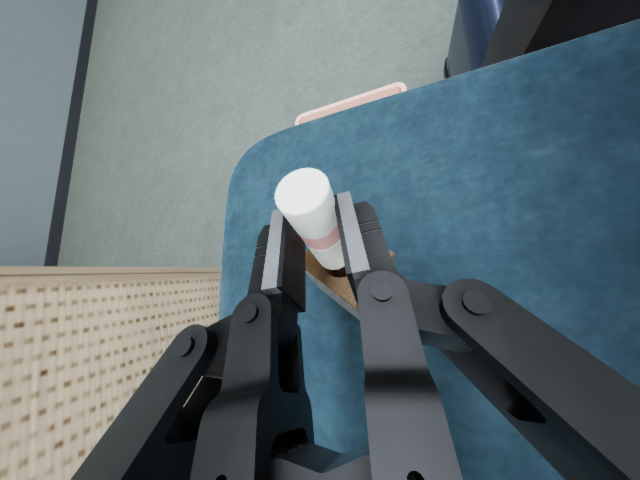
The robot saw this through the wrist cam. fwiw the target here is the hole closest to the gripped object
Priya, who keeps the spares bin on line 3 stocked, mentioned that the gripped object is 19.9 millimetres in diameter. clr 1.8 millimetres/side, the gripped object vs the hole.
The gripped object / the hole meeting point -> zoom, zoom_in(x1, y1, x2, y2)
zoom_in(250, 140, 420, 310)
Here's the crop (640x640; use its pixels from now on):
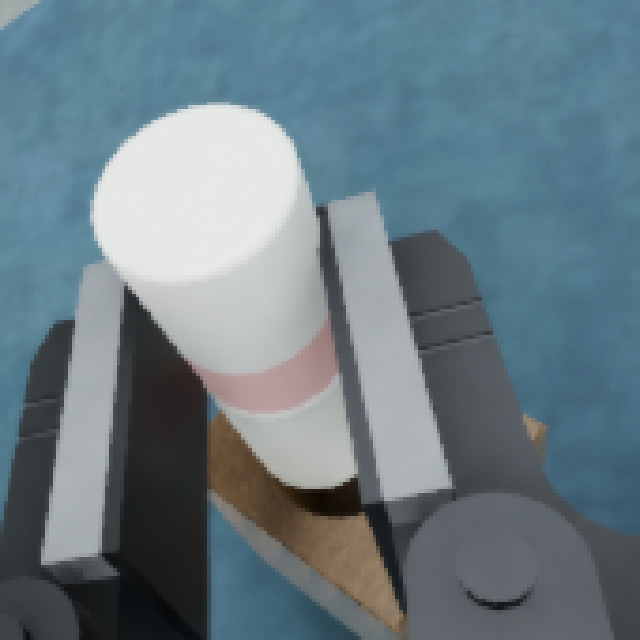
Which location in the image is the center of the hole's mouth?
(340, 446)
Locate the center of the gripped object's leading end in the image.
(318, 429)
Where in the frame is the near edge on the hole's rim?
(370, 510)
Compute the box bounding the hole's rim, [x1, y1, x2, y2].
[267, 380, 416, 517]
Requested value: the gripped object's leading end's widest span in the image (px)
129 px
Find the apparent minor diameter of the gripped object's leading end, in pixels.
117 px
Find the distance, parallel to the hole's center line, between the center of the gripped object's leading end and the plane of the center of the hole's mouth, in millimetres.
3.3 mm
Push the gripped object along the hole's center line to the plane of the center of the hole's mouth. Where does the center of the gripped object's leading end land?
(322, 438)
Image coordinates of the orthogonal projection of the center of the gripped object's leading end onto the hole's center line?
(336, 436)
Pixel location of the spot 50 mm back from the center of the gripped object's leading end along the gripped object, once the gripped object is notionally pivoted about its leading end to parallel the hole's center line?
(217, 218)
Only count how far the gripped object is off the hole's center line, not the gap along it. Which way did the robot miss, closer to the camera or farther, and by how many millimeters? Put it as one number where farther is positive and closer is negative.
+2.5 mm
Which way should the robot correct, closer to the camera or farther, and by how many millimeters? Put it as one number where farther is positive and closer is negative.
-2.5 mm
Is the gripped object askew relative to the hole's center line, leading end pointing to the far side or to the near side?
Far side
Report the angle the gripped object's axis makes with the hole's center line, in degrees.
5 degrees
